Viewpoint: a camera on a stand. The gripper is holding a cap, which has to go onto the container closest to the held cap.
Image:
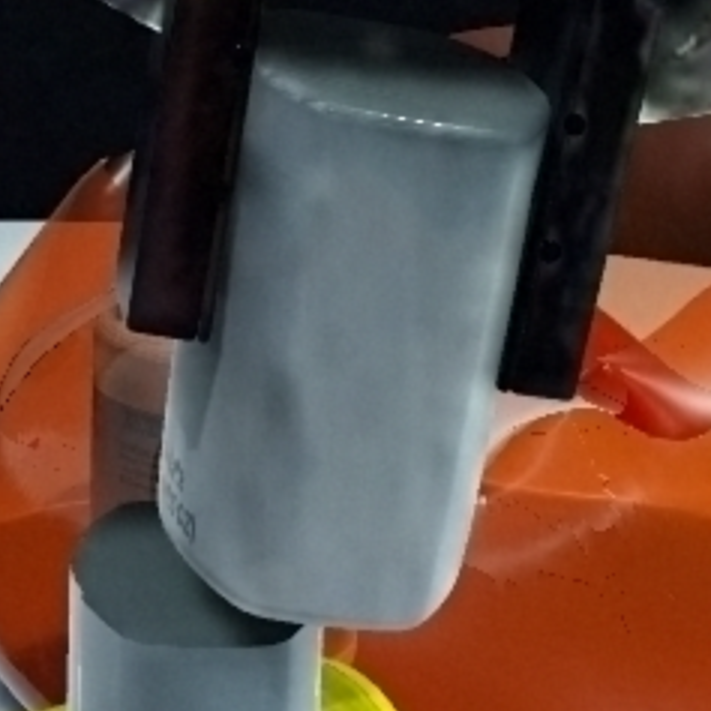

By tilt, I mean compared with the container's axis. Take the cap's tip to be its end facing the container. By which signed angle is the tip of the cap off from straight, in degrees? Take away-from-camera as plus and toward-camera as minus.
+3.8°
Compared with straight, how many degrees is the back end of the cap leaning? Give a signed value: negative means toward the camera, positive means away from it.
-3.8°
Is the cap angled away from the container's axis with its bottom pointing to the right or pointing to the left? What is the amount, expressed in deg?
Left, 5.3 deg
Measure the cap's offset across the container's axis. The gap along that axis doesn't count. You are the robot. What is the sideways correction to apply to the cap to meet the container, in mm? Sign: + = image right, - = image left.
-11 mm
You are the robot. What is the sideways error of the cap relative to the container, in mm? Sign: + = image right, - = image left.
+11 mm
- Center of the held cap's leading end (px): (310, 519)
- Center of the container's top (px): (199, 564)
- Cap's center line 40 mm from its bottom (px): (377, 124)
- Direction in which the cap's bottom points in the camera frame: [-0.18, 0.88, 0.44]
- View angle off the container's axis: 68.5 deg
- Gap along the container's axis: 5 mm
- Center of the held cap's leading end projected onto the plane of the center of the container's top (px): (306, 569)
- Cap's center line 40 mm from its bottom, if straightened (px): (336, 113)
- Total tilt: 6.6 deg
